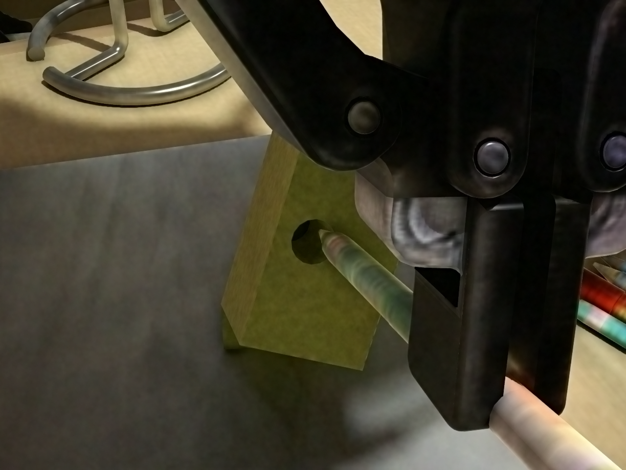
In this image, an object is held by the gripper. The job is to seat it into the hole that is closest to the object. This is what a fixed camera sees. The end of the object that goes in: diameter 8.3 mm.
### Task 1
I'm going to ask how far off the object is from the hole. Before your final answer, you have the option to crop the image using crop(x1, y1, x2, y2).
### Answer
crop(250, 170, 380, 300)
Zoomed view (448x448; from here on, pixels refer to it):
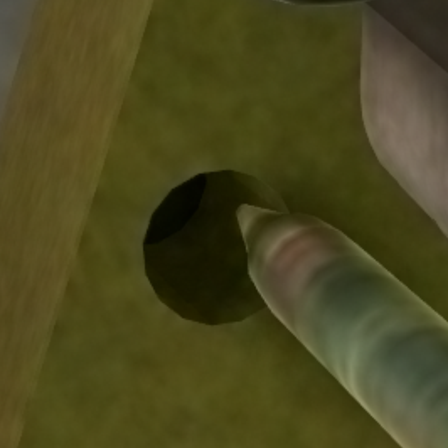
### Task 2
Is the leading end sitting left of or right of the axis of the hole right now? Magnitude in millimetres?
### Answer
2 mm right
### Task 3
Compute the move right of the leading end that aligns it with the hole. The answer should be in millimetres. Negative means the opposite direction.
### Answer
-2
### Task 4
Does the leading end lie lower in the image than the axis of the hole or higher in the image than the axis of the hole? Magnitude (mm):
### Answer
3 mm higher
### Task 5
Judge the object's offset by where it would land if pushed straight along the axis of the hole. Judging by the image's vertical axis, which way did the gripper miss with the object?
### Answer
Up
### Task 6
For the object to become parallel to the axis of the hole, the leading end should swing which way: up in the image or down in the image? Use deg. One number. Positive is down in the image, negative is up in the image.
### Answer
3
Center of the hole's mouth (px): [220, 248]
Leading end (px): [243, 211]
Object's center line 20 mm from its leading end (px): [312, 277]
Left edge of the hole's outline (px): [142, 252]
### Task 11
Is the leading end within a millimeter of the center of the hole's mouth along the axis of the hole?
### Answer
Yes
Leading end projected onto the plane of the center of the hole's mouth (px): [243, 211]
